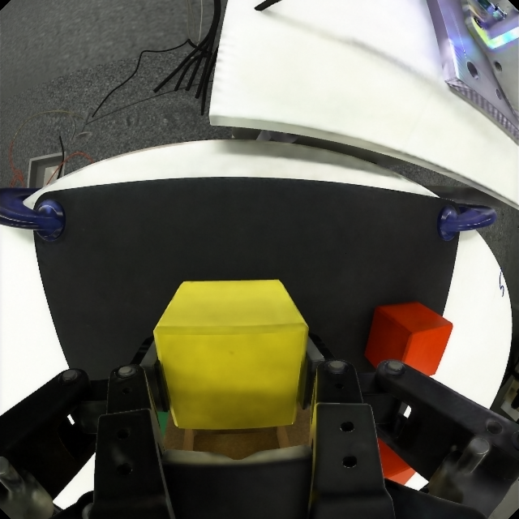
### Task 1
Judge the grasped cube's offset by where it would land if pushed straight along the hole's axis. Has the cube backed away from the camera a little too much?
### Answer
Yes
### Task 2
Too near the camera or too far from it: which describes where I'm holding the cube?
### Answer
Too far from it.
